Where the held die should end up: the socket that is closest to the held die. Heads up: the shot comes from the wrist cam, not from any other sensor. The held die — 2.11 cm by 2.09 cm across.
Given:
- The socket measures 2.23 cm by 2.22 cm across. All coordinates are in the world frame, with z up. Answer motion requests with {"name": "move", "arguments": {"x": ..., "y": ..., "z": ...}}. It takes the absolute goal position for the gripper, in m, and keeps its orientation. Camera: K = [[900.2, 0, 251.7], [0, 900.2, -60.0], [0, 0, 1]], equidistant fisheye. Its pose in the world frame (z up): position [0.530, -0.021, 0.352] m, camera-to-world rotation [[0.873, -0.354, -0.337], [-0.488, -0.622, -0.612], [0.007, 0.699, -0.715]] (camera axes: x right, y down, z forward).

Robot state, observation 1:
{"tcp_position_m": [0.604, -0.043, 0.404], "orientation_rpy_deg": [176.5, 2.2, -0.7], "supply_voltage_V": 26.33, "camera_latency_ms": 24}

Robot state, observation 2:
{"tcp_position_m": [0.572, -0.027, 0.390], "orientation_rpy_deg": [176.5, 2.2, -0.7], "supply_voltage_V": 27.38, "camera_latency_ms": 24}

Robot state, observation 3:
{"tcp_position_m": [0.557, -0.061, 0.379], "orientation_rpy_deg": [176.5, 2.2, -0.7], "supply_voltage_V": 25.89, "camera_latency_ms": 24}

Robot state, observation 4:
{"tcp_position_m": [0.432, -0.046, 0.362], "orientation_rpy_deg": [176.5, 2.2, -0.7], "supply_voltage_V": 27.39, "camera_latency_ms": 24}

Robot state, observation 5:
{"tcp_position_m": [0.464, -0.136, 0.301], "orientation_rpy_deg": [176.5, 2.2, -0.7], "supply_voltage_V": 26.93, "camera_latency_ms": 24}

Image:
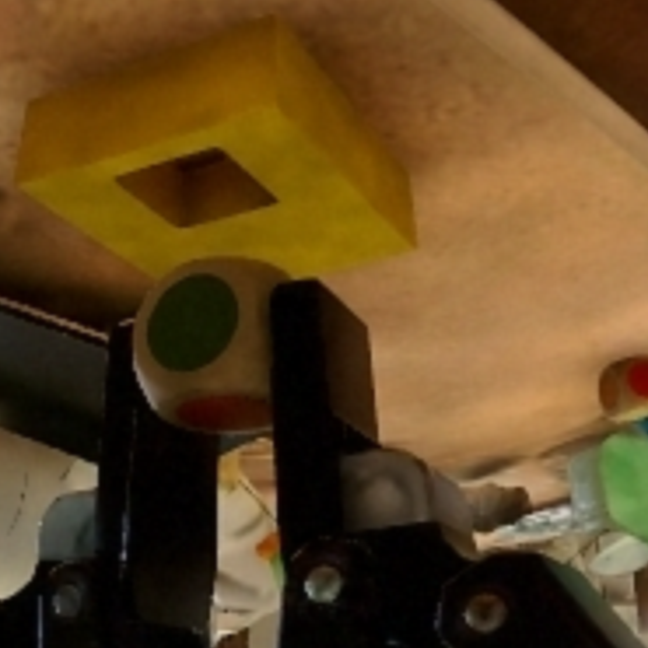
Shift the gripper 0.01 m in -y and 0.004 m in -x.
{"name": "move", "arguments": {"x": 0.460, "y": -0.146, "z": 0.301}}
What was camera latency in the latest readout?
24 ms
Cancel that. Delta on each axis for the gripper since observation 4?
[0.032, -0.090, -0.061]
